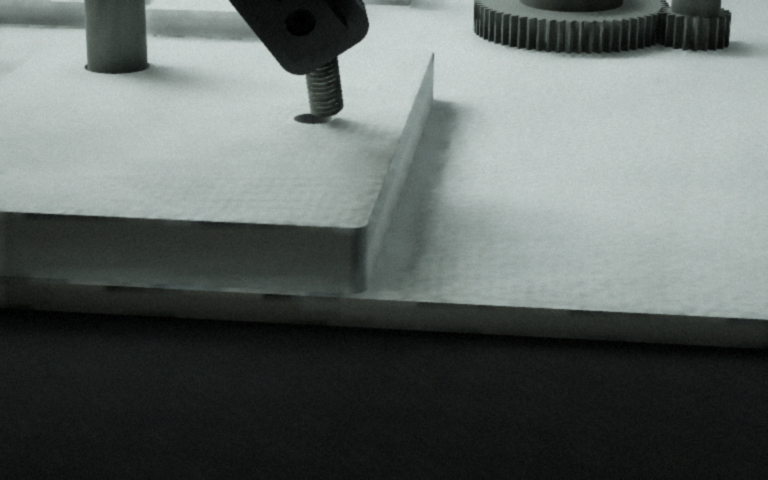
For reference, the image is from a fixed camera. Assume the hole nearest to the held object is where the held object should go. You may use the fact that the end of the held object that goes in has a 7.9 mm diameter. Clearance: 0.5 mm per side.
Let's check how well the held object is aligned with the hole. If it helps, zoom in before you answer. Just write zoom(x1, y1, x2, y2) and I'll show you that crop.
zoom(280, 50, 390, 160)
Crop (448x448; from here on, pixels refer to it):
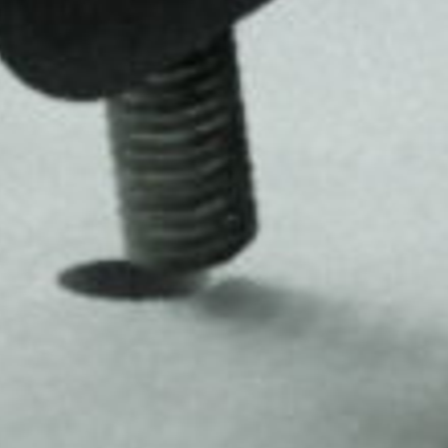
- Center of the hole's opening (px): (136, 277)
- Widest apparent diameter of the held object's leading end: 139 px
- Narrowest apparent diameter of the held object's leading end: 70 px
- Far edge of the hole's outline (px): (137, 256)
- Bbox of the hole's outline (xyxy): [58, 257, 215, 299]
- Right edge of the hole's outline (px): (215, 277)
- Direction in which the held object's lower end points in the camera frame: [0.09, 0.81, 0.57]
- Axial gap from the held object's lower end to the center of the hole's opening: 2.6 mm
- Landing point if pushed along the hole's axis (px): (191, 283)
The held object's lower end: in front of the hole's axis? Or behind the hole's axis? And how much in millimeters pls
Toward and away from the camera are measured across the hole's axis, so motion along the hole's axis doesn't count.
In front, 1.3 mm
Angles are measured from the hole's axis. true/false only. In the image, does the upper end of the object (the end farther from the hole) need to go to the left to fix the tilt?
false
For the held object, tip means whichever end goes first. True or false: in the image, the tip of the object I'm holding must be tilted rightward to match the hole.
False
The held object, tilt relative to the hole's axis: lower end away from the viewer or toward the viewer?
Away
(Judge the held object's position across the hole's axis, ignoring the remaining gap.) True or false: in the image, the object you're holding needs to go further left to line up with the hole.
True
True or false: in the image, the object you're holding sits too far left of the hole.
False
